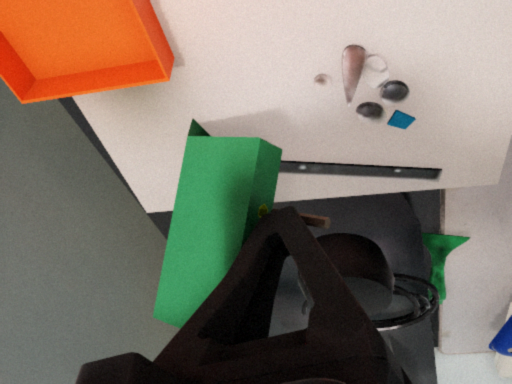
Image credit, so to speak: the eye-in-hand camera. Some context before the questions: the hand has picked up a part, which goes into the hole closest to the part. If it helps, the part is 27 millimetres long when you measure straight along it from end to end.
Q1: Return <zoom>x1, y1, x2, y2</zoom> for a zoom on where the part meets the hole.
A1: <zoom>240, 140, 370, 270</zoom>
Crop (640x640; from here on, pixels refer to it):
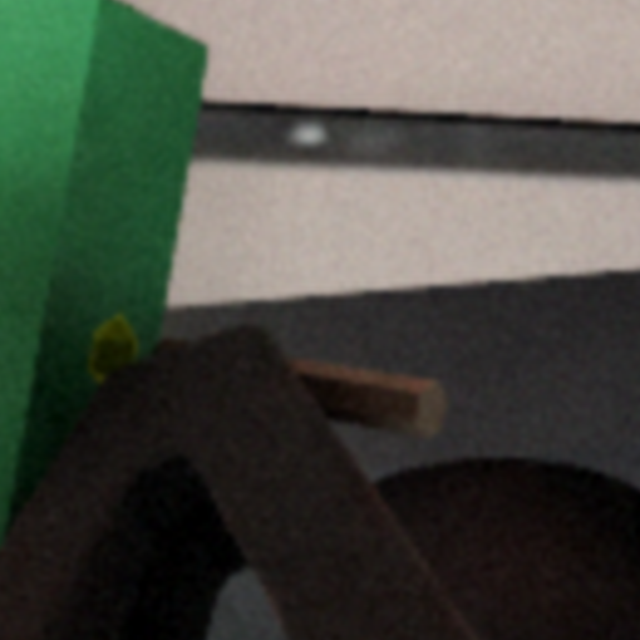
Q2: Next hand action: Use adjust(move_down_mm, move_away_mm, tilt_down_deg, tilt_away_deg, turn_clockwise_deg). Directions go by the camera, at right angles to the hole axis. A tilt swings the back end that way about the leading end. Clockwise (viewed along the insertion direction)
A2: adjust(-0.2, -4.0, -1, 7, 0)
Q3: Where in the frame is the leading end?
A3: (162, 363)
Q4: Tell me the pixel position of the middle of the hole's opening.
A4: (113, 353)
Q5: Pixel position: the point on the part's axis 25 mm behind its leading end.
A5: (411, 406)
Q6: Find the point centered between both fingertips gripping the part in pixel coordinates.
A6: (203, 379)
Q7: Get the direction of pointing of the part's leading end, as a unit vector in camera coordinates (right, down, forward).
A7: [-0.73, -0.10, 0.68]
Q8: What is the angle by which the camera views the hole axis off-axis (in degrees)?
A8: 56°
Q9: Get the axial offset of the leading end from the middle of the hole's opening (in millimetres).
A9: 2 mm
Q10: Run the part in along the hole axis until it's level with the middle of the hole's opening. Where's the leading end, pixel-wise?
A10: (139, 359)
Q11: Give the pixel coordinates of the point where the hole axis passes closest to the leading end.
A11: (137, 357)
